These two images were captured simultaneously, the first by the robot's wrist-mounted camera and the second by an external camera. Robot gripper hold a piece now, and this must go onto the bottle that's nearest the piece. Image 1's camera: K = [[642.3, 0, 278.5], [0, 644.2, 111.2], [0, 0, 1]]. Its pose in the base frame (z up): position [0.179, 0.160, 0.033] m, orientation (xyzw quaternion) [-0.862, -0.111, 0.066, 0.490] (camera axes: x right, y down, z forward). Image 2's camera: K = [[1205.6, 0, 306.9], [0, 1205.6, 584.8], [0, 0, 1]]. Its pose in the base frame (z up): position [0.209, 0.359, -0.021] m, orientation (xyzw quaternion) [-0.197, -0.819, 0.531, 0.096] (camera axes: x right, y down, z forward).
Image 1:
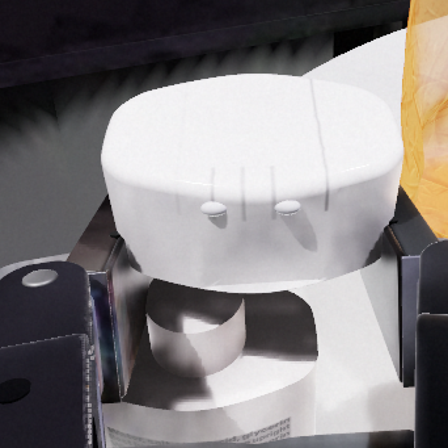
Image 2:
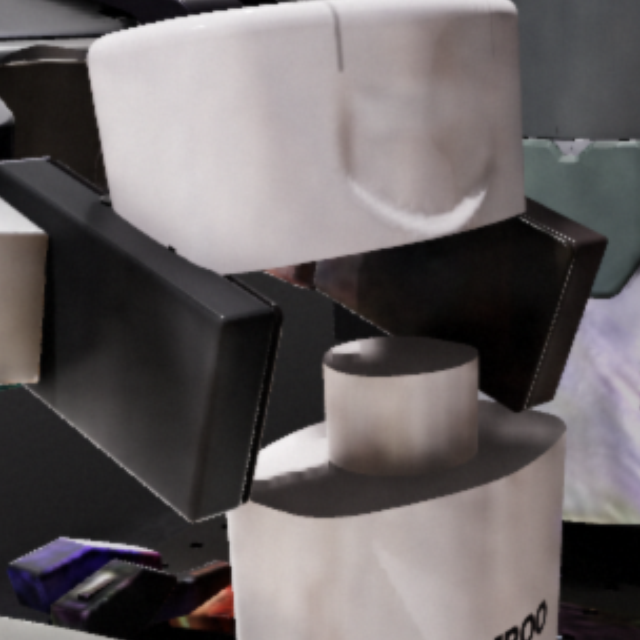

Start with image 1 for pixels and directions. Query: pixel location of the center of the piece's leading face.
(256, 221)
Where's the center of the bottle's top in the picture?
(194, 293)
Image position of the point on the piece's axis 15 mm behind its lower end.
(254, 154)
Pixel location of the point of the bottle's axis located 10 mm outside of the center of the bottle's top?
(189, 252)
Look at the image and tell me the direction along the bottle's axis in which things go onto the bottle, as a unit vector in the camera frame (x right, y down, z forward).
[0.01, 0.86, 0.51]
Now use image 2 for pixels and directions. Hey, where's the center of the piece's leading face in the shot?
(333, 239)
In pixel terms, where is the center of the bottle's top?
(400, 354)
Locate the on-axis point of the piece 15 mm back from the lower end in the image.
(318, 84)
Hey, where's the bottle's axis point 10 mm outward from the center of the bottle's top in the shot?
(398, 266)
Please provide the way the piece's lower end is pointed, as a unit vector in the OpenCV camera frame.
[0.11, 0.93, 0.36]
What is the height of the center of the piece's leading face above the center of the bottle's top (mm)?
14.7
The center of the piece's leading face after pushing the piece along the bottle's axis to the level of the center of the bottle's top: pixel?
(339, 378)
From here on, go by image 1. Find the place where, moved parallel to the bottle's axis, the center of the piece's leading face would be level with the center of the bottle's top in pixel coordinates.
(258, 283)
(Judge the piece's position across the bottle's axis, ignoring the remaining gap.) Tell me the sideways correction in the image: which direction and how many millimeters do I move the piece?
Left, 11.8 mm
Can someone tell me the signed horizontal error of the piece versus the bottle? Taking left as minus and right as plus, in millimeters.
+11.8 mm
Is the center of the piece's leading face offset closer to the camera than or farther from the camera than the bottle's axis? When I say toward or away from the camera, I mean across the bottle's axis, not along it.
farther
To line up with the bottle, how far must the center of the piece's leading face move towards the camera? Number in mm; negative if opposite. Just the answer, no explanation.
1.1
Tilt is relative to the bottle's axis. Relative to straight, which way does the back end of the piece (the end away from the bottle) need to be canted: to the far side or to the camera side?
Far side
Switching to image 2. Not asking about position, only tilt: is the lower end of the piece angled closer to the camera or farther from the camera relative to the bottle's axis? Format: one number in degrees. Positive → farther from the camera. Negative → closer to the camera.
-3
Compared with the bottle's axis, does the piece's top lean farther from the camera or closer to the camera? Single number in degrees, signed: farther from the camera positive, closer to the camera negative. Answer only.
3
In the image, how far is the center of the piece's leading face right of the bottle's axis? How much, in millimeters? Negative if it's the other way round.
-6.9
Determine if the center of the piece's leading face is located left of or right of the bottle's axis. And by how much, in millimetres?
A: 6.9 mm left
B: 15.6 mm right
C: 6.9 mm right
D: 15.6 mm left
A
